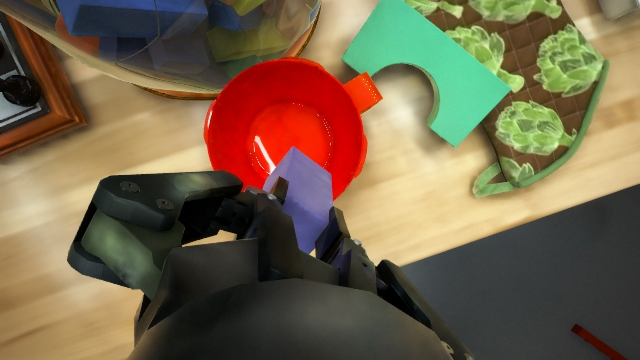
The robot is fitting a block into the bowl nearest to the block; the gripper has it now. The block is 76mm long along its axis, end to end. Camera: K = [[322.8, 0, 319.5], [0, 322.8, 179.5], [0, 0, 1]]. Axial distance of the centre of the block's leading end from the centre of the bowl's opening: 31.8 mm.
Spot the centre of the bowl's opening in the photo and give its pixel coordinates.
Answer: [285, 138]
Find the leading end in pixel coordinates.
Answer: [298, 176]
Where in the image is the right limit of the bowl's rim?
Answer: [362, 139]
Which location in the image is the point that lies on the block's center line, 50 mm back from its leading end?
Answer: [292, 209]
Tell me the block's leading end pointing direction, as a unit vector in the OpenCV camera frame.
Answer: [0.02, -0.42, 0.91]
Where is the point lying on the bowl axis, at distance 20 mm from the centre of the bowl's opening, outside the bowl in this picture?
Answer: [284, 137]
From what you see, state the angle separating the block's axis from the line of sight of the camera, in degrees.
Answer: 25°
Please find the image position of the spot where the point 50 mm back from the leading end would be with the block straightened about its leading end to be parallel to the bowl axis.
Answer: [296, 180]
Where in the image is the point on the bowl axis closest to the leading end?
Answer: [283, 135]
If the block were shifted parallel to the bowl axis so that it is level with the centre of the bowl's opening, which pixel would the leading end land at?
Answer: [299, 175]
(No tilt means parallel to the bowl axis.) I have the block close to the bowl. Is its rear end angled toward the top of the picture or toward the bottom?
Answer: Bottom
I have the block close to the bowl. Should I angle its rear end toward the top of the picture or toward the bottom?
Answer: Top
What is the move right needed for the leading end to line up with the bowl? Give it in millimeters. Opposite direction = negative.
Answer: -11.7
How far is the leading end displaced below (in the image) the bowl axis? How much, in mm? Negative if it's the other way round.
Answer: 31.7
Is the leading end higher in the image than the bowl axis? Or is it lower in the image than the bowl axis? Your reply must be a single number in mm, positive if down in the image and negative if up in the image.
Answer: 31.7
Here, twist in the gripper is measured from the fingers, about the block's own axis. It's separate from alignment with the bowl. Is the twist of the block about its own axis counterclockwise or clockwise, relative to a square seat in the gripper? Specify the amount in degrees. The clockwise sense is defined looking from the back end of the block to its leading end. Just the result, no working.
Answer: Clockwise, 7°
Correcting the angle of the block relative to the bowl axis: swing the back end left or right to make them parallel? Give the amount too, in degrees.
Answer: Right, 4°
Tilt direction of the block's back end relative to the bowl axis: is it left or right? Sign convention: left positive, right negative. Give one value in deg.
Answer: 4
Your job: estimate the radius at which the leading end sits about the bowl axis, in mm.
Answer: 33.8 mm
